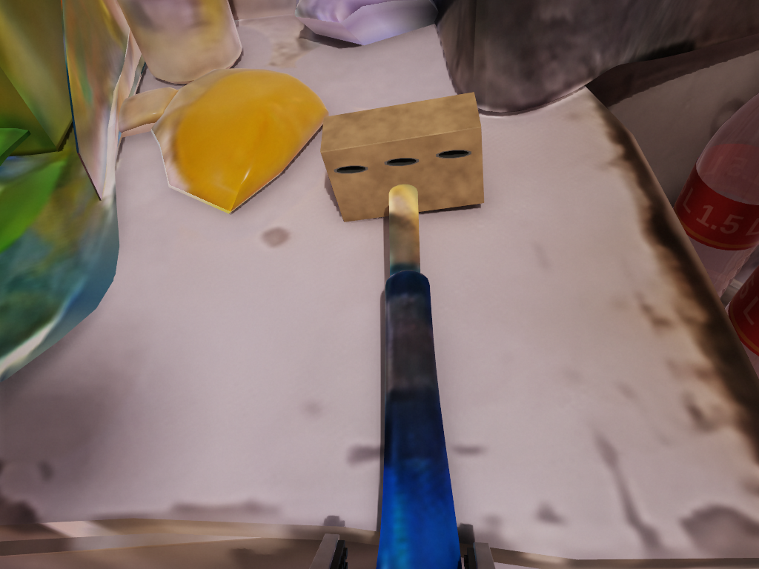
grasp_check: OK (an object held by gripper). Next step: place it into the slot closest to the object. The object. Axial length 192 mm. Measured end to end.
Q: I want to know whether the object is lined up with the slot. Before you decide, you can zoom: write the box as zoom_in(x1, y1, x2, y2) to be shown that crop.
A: zoom_in(350, 140, 470, 260)
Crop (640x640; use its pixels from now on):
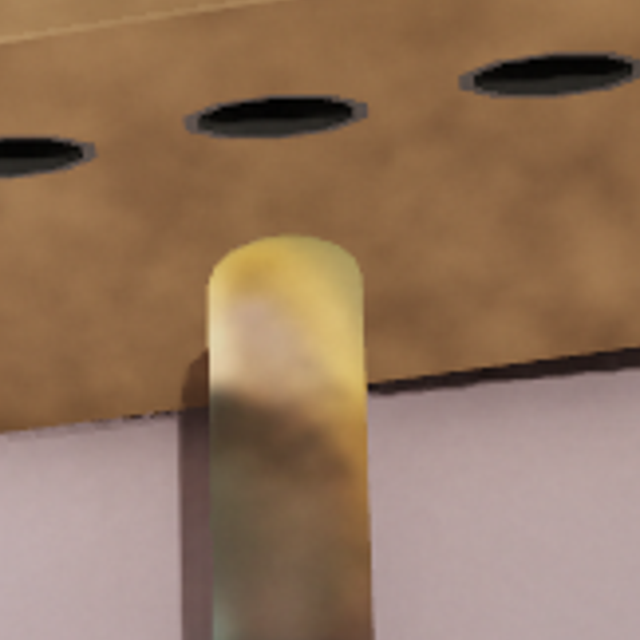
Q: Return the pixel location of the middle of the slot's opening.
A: (275, 117)
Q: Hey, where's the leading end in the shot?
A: (283, 236)
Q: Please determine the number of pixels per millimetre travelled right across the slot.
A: 11.3
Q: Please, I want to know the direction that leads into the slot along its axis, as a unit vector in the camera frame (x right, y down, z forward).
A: [0.00, -0.78, 0.62]
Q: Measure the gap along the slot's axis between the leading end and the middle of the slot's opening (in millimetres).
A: 14.9
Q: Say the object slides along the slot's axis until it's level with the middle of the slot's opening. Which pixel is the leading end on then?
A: (278, 125)
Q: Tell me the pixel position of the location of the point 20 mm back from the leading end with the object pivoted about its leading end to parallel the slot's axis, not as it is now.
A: (291, 401)
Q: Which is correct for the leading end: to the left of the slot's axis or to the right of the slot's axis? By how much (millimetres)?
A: 0.2 mm right
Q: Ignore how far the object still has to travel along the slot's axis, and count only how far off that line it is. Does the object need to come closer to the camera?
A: Yes.
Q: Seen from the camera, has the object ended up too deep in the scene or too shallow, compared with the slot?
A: Too deep
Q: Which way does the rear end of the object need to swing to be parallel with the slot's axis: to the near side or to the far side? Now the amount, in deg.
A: 9 degrees to the near side
